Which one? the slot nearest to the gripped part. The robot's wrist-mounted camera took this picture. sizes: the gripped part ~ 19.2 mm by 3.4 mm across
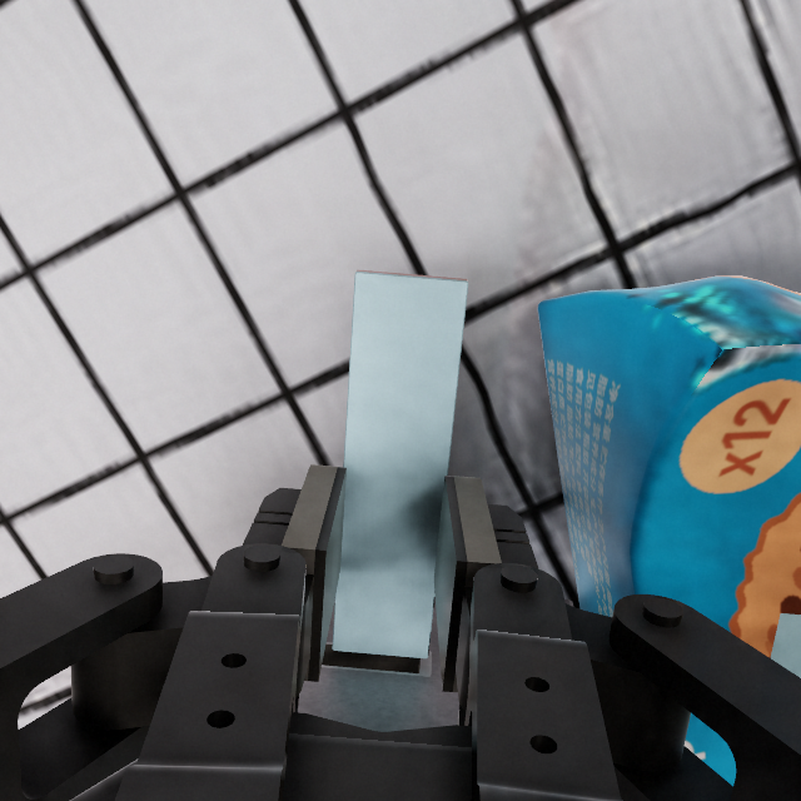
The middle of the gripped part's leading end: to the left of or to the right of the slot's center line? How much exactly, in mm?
3.4 mm right
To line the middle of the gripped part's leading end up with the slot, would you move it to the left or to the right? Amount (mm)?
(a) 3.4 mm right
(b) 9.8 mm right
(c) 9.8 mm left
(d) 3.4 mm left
d
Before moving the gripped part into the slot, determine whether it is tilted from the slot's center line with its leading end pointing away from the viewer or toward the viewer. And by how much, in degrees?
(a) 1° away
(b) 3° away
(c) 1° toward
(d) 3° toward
b
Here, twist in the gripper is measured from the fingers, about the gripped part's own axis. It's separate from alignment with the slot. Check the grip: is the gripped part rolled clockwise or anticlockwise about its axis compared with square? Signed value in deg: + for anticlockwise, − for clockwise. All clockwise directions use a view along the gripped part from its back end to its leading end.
-1
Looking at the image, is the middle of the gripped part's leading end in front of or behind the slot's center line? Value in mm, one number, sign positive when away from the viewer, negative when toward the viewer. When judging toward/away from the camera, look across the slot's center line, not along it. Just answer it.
0.2
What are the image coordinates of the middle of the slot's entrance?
(363, 657)
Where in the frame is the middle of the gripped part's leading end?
(380, 649)
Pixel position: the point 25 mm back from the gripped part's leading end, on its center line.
(389, 540)
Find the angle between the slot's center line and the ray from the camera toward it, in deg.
55
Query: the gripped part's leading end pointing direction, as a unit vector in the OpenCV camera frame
[-0.08, 0.93, 0.35]
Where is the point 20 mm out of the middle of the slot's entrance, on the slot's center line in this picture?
(368, 569)
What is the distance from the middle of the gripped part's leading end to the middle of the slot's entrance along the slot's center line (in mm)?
2.1
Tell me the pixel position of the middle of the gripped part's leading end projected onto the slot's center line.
(363, 648)
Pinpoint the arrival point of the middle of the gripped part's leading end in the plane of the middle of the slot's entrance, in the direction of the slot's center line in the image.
(380, 658)
